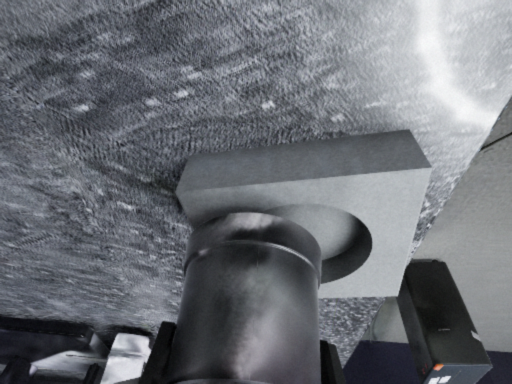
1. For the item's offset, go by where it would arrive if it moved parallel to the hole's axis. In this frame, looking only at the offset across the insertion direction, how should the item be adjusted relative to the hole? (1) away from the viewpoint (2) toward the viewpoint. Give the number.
1
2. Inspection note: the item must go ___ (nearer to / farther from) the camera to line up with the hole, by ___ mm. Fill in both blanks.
Farther from, 4 mm
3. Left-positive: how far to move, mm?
-28 mm
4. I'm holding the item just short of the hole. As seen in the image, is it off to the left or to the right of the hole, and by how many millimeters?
To the left, 28 mm
